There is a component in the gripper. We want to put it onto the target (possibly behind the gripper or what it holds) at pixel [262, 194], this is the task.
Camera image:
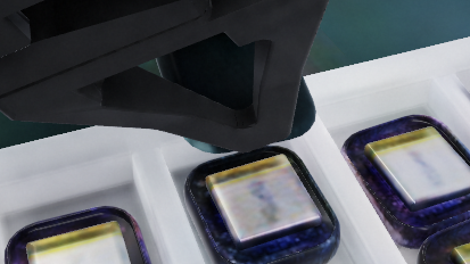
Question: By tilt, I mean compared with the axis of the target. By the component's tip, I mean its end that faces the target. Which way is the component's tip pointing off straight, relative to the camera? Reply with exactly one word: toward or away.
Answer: away
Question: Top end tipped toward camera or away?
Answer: toward
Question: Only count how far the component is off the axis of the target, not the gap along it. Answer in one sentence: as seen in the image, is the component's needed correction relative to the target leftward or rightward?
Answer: Its needed correction is rightward.
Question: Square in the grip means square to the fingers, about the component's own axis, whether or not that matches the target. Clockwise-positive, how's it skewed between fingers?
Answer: -7°
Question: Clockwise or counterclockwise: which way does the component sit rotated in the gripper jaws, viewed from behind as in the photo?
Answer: Counterclockwise
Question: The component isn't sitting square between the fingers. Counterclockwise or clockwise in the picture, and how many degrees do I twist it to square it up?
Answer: Clockwise, 7°
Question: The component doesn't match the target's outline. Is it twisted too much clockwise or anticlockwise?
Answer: clockwise
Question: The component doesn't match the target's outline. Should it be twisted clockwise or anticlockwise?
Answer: anticlockwise
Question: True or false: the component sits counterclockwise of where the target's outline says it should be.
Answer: False.
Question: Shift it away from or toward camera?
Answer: Toward
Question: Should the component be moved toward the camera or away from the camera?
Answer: toward the camera
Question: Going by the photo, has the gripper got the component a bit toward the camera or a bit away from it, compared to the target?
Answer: A bit away from the camera, 13 mm.
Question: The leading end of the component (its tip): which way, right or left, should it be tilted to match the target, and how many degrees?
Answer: Right, 6°
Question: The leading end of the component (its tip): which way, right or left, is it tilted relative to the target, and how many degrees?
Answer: Left, 6°
